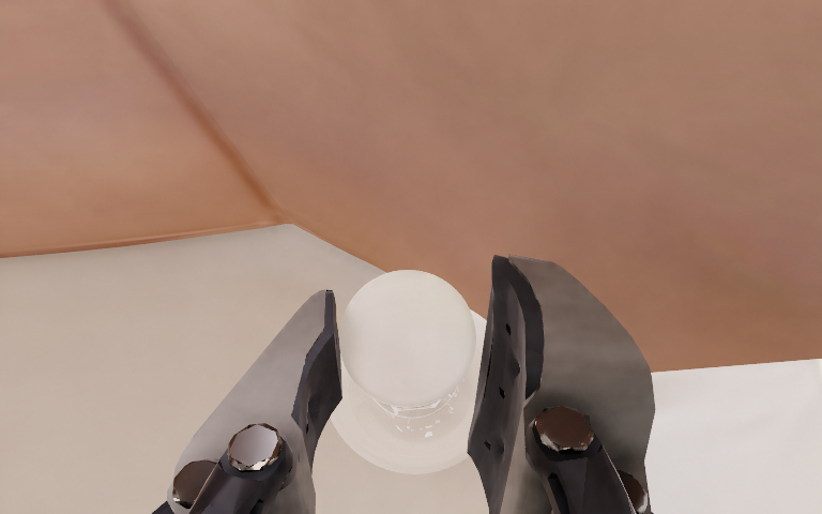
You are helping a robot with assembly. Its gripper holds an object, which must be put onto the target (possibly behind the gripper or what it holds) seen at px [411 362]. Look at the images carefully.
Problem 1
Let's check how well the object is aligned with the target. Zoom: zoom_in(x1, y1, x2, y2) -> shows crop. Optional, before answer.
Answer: zoom_in(300, 270, 500, 470)
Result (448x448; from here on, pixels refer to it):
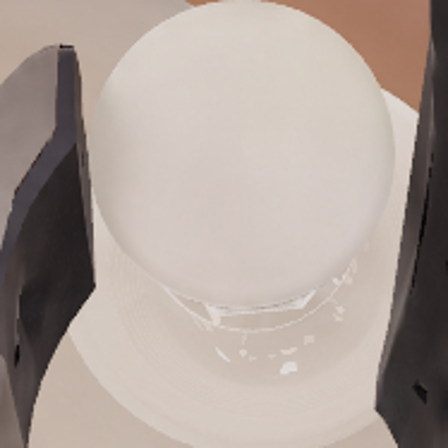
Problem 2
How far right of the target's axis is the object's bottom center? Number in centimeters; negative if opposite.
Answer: -0.08
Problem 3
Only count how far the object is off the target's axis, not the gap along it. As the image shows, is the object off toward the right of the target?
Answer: No
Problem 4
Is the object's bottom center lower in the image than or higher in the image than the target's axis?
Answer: Higher
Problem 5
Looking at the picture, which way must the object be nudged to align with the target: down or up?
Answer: Down
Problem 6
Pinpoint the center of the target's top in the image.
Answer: (250, 208)
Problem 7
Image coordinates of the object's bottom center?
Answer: (243, 163)
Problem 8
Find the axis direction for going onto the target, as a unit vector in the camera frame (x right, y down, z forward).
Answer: [0.01, 0.26, 0.97]
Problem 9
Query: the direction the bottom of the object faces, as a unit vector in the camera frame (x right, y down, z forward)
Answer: [0.01, 0.24, 0.97]
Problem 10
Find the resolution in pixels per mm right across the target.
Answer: 8.3
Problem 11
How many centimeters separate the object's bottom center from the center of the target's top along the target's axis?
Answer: Can't tell exactly when looking along the axis: probably 0.40 to 2.00 cm. A look from the side would settle it.
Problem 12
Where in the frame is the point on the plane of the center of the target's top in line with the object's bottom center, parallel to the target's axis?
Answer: (244, 171)
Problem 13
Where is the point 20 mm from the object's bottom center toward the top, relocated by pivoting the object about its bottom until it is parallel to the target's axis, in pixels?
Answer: (240, 142)
